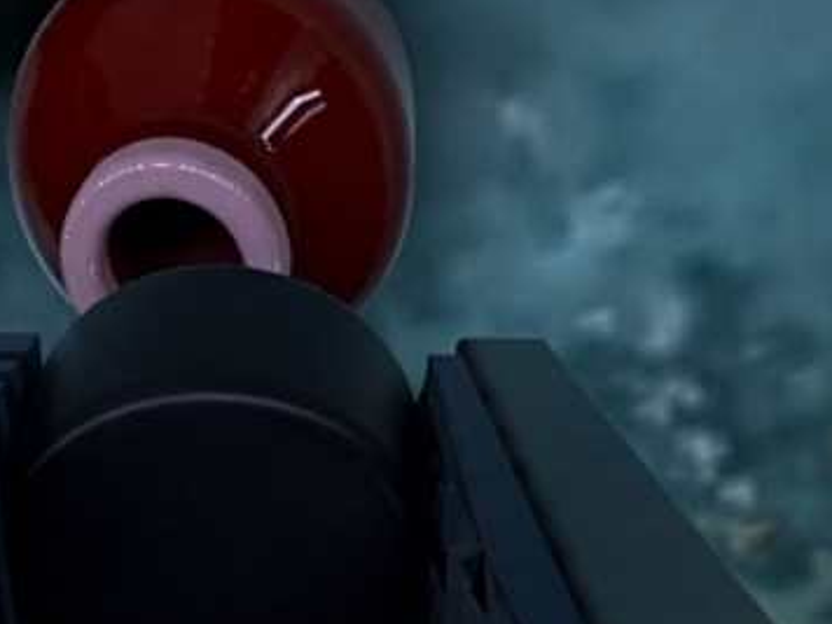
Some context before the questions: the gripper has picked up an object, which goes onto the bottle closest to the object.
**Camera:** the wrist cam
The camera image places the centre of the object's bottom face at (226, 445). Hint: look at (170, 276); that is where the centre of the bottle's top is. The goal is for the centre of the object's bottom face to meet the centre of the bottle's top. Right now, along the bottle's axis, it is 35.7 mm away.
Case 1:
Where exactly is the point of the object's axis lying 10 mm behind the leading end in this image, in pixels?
(218, 536)
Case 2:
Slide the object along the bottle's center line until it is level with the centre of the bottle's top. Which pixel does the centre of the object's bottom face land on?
(278, 237)
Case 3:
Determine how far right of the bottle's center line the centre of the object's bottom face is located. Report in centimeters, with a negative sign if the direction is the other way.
0.83
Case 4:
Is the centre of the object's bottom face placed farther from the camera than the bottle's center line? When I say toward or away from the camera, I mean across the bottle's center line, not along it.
No
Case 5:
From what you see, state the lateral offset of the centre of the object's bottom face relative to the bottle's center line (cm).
1.12
